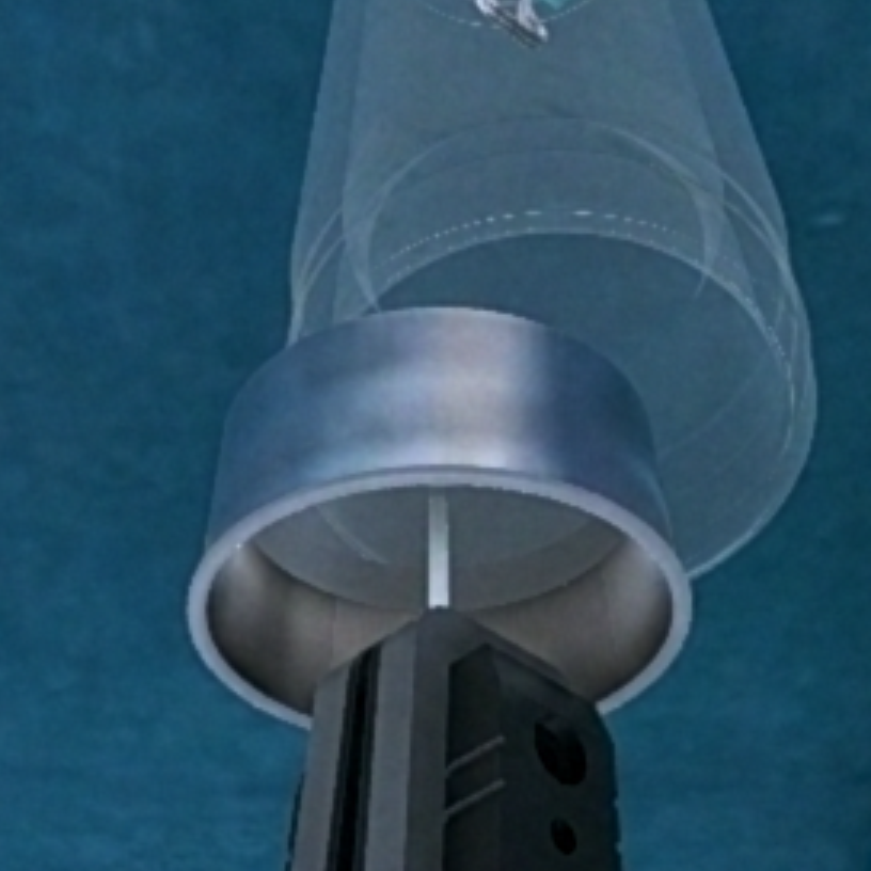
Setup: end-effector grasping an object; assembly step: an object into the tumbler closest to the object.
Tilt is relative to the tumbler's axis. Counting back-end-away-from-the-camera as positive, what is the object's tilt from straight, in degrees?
11 degrees
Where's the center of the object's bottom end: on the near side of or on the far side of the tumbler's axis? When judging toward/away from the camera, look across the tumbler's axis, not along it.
near side
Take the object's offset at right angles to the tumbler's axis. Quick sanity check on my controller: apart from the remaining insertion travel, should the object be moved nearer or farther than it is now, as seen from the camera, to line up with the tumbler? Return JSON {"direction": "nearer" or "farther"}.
{"direction": "farther"}
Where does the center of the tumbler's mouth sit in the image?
(550, 432)
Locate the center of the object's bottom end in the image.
(437, 455)
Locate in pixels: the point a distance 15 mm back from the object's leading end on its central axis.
(438, 569)
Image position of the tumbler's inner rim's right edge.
(787, 425)
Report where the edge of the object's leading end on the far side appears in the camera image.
(446, 576)
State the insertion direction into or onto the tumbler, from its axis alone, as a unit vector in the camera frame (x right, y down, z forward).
[0.02, -0.55, 0.83]
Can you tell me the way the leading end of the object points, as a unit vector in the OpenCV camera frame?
[0.00, -0.70, 0.71]
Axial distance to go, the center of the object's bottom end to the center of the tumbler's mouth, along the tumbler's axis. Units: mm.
8.2 mm
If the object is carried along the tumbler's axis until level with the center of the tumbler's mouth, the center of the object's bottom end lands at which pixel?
(437, 409)
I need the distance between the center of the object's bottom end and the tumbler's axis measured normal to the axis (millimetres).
13.6 mm
